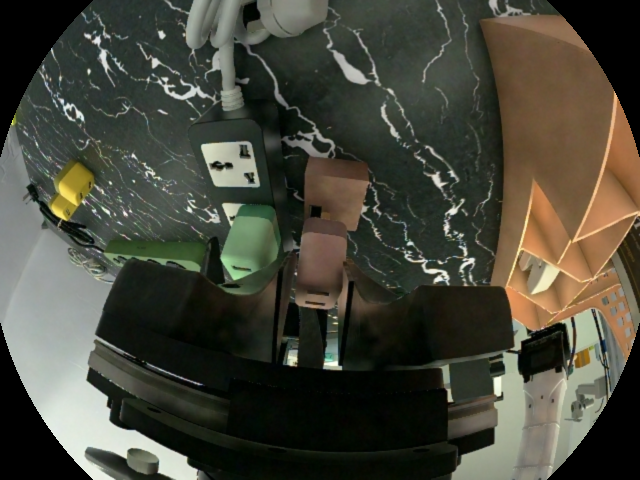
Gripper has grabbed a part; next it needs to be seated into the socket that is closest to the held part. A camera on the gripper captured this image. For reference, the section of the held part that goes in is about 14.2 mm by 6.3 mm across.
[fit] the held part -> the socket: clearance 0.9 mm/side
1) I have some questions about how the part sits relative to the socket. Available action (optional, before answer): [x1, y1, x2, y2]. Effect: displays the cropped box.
[280, 190, 380, 290]
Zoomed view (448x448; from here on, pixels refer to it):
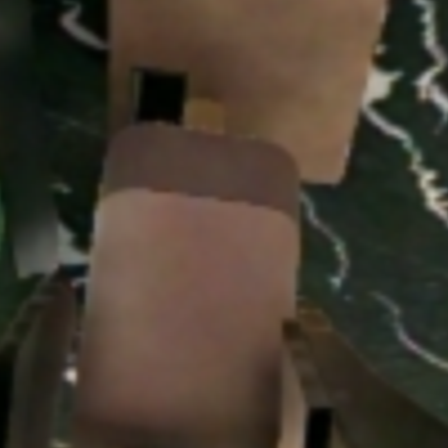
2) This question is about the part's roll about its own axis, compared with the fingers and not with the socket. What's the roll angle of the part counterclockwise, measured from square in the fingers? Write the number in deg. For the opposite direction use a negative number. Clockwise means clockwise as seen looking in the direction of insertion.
-6
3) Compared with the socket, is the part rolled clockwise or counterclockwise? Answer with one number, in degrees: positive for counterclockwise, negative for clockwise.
-4
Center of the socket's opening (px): (157, 109)
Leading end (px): (199, 128)
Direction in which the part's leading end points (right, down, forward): [0.09, -0.81, 0.58]
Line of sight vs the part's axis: 49°
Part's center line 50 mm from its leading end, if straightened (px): (167, 406)
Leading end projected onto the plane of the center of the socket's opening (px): (201, 114)
